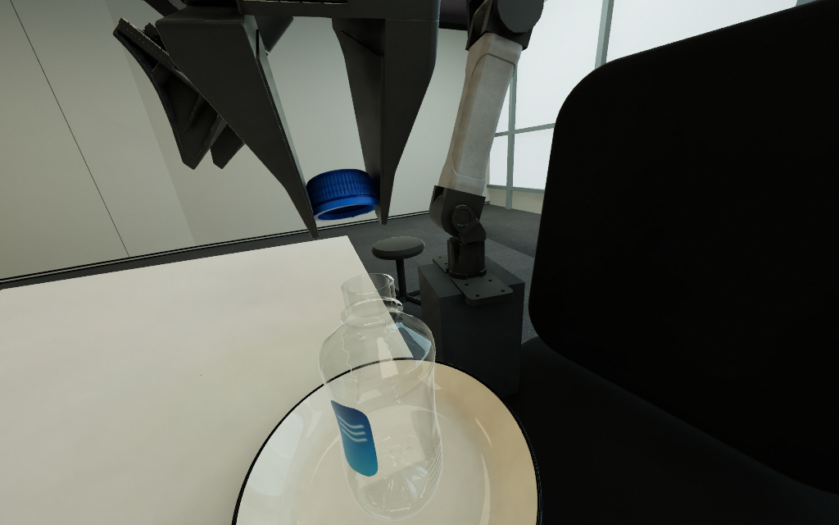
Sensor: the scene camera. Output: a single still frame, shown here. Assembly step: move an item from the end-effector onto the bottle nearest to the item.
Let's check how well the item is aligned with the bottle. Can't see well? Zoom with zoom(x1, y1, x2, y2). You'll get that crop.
zoom(250, 160, 420, 330)
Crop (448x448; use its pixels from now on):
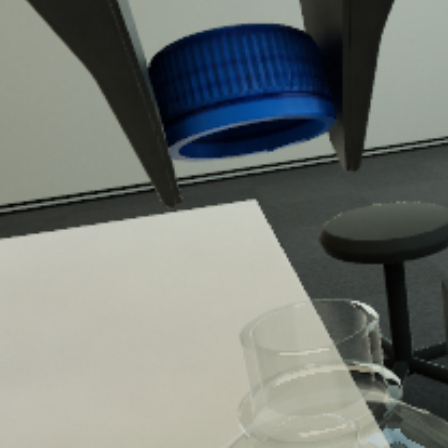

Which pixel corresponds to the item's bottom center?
[253, 139]

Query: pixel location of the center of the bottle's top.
[309, 323]

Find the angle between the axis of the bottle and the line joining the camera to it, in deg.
66.8°

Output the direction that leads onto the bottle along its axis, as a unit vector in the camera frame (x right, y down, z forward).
[0.08, 0.93, 0.35]

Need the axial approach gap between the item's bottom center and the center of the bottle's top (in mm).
35 mm

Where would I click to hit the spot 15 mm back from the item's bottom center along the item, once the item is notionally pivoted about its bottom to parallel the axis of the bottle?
[239, 56]

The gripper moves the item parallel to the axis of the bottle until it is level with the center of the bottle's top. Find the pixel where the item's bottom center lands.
[282, 310]

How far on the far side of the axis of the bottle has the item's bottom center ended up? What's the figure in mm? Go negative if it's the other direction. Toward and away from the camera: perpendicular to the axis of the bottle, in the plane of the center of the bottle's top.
+9

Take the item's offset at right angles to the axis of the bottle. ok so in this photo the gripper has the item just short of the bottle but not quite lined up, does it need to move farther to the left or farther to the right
farther to the right

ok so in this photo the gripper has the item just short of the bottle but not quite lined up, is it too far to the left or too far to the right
too far to the left

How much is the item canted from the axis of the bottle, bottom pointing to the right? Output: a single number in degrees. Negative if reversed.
+4.4

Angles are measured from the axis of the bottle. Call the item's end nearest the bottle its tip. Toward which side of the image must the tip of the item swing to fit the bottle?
Left

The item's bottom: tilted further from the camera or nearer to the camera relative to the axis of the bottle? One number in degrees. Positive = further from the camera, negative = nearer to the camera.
-20.4
